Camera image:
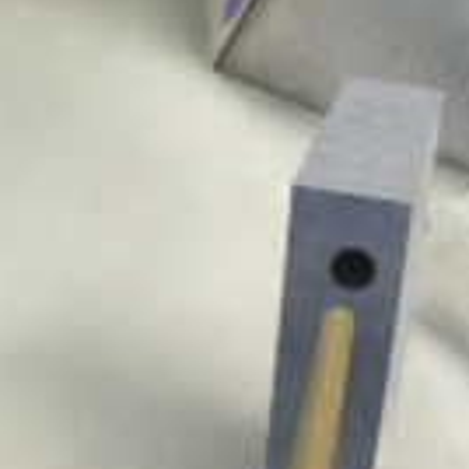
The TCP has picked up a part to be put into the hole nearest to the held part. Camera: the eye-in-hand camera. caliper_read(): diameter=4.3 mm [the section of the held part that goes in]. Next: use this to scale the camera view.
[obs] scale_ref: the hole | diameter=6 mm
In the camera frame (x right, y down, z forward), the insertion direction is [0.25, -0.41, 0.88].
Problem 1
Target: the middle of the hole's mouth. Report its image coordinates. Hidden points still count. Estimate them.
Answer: [352, 269]

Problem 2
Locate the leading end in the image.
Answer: [338, 318]

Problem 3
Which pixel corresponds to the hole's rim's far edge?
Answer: [345, 288]

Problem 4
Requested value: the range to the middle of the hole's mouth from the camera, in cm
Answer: 15.7 cm

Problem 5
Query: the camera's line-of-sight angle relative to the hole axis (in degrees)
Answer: 27.3°

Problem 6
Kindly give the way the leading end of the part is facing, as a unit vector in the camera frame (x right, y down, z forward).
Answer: [0.19, -0.51, 0.84]

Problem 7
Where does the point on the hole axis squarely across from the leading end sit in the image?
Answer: [339, 306]

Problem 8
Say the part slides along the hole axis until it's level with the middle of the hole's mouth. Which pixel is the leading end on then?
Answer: [351, 280]

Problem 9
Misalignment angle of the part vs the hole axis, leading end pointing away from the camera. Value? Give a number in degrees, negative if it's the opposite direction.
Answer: -5.1

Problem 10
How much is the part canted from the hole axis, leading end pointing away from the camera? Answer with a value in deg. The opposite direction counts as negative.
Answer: -5.1

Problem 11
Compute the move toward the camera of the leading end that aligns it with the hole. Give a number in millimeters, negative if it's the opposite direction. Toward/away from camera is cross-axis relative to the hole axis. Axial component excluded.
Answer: 1.6

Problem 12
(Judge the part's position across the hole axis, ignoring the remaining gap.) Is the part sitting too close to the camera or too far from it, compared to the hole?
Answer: Too far

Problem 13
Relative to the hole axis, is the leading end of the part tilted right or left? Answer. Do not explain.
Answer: Left

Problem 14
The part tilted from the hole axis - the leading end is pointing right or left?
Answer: Left
